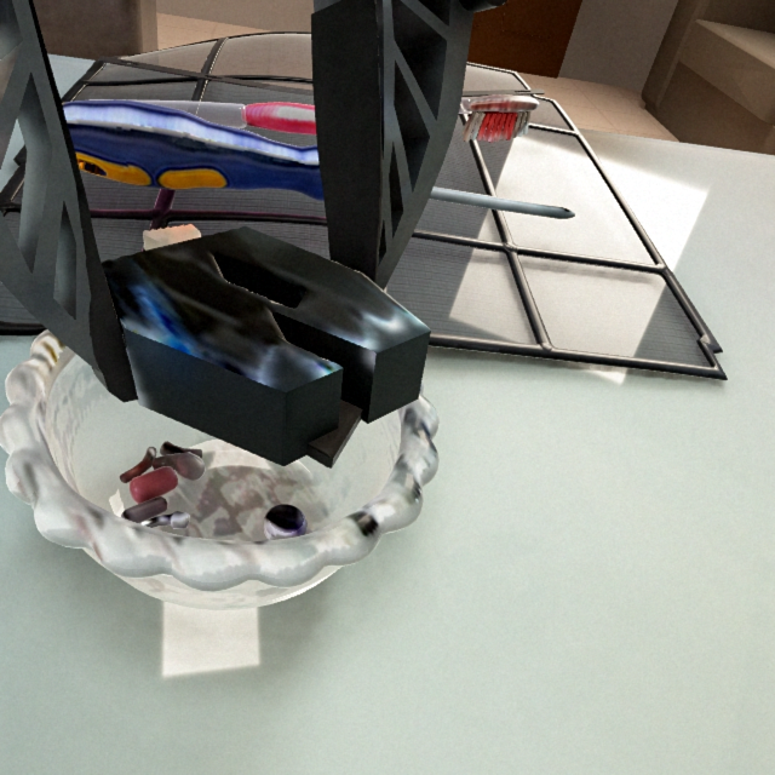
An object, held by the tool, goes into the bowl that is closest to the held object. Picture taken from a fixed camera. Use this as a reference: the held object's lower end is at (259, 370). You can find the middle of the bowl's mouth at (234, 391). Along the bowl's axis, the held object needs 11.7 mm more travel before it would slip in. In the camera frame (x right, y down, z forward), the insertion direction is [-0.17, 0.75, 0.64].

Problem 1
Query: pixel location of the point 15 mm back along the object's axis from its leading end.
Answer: (263, 306)
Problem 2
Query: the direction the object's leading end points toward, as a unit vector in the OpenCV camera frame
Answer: [-0.16, 0.76, 0.63]
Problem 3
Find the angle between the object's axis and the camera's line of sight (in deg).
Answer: 51 degrees
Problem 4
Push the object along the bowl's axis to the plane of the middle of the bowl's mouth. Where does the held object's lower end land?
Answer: (256, 414)
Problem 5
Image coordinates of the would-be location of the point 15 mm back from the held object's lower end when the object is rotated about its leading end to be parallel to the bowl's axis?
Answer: (263, 307)
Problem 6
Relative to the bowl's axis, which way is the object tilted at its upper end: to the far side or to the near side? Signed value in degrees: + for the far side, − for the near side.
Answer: 1
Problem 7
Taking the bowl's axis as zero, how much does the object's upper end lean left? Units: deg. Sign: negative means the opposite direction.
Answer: 0
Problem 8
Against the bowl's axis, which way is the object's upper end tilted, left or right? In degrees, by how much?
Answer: 0 degrees
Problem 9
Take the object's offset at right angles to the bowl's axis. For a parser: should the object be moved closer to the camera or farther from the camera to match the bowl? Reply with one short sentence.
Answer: It should be moved farther from the camera.
